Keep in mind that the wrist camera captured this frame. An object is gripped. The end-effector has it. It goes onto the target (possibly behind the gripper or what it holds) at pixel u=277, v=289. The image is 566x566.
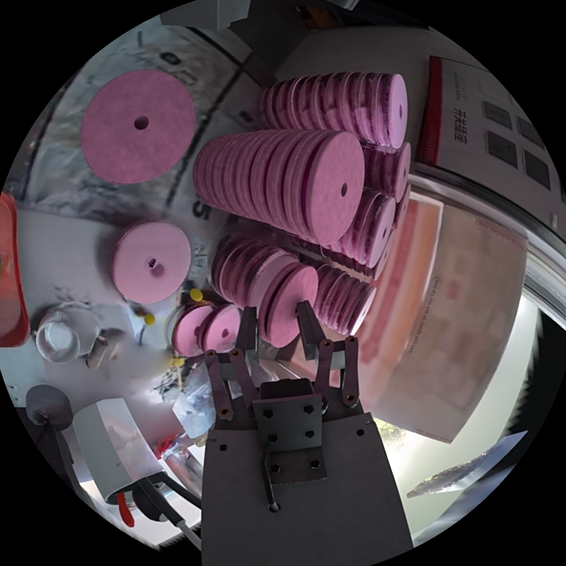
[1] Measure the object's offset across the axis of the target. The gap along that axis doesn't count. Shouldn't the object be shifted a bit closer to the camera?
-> No
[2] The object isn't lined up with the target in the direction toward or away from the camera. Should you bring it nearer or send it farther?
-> Farther
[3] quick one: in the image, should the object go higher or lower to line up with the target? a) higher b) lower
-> a
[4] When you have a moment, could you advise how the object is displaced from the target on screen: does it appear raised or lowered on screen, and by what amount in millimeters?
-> Lowered, 8.5 mm
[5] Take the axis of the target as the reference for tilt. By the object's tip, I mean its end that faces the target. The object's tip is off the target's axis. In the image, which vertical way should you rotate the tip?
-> Up
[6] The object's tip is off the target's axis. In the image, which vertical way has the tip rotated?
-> Down
